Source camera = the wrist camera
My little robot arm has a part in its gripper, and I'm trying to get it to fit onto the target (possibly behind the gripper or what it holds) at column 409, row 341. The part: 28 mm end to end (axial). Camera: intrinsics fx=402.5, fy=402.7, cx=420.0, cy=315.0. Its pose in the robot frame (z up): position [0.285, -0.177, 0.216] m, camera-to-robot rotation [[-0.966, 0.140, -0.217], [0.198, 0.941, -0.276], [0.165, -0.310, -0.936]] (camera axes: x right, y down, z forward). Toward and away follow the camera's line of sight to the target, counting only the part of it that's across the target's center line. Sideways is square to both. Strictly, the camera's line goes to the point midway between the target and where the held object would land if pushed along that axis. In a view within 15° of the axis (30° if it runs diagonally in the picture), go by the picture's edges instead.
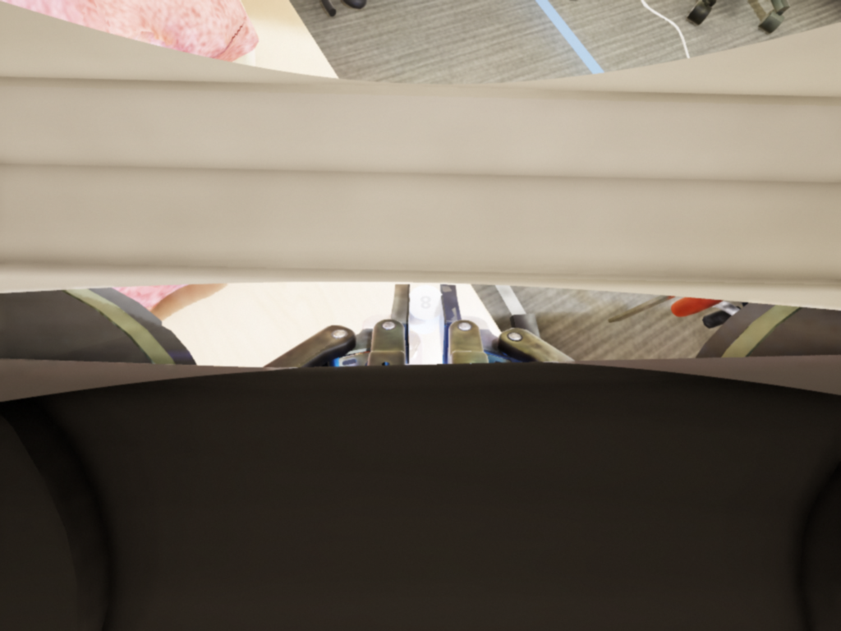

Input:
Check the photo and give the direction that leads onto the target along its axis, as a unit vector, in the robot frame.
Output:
[0.00, 0.00, -1.00]

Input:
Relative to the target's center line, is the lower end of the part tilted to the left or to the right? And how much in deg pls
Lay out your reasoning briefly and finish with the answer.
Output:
Lower end at (424, 317)
20 mm back along its center line: (425, 306)
If it were straight, that would be at (431, 304)
The difference has a component of 4.4 px to the left
At about 2.12 px/mm, that's 4.4 / 2.12 = 2.1 mm
Its upper end leans asin(2.1 / 20) = 6° that way, so its lower end points to the right
Answer: 6° right

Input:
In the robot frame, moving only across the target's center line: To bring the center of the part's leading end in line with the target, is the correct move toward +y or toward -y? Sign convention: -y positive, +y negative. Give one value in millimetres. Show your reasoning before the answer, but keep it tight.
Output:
Move to the right ≈ -0.5 mm, along [-0.77, 0.64, 0.00]
Move further from the camera ≈ -4.8 mm, along [-0.64, -0.77, 0.00]
y: -0.5 × 0.64 + -4.8 × -0.77 = 3.4 mm
Answer: -3.4

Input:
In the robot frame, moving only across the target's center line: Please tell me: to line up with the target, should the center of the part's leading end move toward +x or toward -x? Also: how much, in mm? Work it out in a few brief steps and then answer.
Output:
Move to the right ≈ -0.5 mm, along [-0.77, 0.64, 0.00]
Move further from the camera ≈ -4.8 mm, along [-0.64, -0.77, 0.00]
x: -0.5 × -0.77 + -4.8 × -0.64 = 3.5 mm
Answer: 3.5 mm +x

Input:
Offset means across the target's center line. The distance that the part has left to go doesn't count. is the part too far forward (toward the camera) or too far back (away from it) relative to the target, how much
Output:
too far back, 4.8 mm

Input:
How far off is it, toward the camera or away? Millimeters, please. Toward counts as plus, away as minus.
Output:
-4.8 mm

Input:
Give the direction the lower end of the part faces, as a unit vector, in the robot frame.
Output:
[-0.16, -0.03, -0.99]

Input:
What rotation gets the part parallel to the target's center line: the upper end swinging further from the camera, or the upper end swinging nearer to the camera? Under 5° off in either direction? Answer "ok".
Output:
Further

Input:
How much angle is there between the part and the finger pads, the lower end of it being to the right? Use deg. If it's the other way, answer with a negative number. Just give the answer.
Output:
0

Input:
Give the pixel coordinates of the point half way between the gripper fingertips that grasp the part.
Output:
(424, 301)

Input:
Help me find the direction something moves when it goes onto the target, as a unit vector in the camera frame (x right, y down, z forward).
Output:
[-0.17, 0.31, 0.94]

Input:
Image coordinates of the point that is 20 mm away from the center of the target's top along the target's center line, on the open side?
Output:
(414, 332)

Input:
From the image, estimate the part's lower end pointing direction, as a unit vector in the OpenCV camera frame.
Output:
[-0.02, 0.25, 0.97]

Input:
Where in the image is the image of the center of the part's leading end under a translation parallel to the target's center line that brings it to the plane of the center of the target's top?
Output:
(414, 334)

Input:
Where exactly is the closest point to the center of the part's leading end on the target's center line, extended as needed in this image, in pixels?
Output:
(419, 324)
